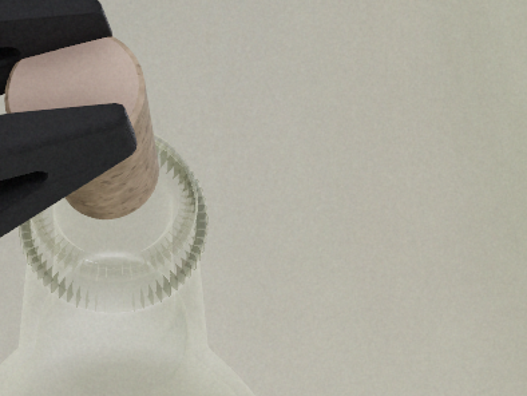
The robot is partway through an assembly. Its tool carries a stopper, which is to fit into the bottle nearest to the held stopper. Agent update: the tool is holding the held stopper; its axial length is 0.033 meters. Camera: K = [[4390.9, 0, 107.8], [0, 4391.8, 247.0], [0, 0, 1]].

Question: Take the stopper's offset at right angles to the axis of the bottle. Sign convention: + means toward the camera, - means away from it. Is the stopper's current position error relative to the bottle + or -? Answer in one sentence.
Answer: The error is -.
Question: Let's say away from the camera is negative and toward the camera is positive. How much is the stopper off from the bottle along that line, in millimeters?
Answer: -2 mm
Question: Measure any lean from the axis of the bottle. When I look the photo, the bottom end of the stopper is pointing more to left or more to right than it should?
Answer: right
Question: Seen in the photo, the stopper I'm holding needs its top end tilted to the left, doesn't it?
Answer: No
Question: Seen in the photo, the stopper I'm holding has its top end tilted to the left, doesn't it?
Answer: Yes
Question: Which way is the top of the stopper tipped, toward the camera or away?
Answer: toward
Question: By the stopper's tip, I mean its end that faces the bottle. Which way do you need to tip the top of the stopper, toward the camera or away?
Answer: away
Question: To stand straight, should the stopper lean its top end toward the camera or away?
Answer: away
